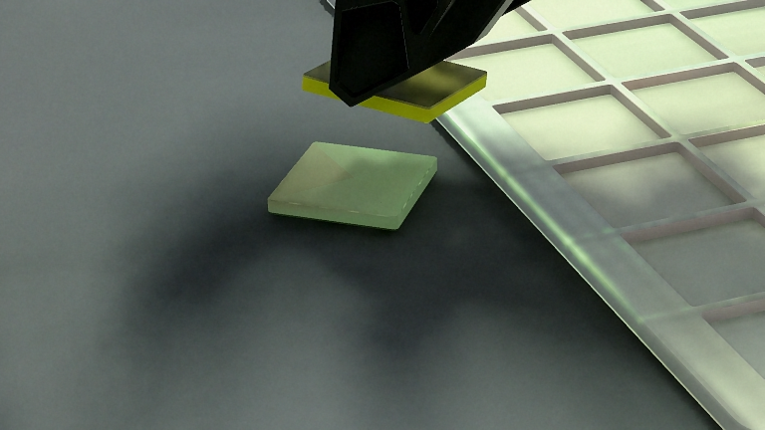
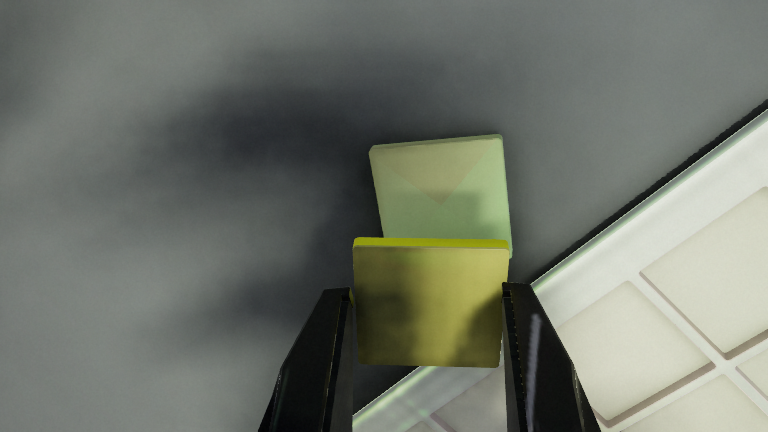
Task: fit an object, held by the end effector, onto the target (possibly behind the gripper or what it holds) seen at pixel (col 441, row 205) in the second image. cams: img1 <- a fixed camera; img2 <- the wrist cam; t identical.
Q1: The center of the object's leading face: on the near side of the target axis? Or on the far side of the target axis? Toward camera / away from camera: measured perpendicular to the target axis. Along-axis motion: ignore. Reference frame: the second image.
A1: far side
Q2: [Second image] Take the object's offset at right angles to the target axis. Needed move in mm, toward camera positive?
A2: 9.1 mm
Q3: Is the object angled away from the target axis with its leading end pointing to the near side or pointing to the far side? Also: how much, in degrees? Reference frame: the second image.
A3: 2° to the near side
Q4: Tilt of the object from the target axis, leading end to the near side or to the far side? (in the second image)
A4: near side
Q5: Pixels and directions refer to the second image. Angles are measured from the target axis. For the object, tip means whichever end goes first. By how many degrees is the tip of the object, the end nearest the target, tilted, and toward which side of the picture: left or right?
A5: 8° to the left
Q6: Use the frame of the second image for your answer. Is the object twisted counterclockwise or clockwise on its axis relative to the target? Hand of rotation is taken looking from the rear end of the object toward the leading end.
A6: clockwise
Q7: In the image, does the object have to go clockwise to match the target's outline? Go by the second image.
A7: No.
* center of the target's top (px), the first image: (353, 177)
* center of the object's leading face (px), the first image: (395, 88)
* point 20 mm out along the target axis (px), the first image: (350, 85)
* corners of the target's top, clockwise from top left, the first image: (313, 140), (438, 156), (397, 217), (265, 199)
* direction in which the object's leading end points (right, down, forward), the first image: [-0.10, 0.92, 0.39]
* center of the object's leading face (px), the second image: (429, 299)
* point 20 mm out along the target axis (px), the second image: (427, 252)
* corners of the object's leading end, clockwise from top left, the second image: (353, 236), (508, 239), (497, 357), (359, 353)
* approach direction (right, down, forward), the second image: [0.20, -0.43, 0.88]
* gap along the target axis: 20.8 mm
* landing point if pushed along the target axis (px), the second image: (442, 246)
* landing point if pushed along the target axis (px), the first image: (397, 185)
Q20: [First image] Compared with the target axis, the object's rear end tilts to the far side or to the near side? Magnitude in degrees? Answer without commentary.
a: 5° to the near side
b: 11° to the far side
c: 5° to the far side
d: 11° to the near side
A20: c
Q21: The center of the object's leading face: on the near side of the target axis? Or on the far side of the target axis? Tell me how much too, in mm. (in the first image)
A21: 3.9 mm to the near side
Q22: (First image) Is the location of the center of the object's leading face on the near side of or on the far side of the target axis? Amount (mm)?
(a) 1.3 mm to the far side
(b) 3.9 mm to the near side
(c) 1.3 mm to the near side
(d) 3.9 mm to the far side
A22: b
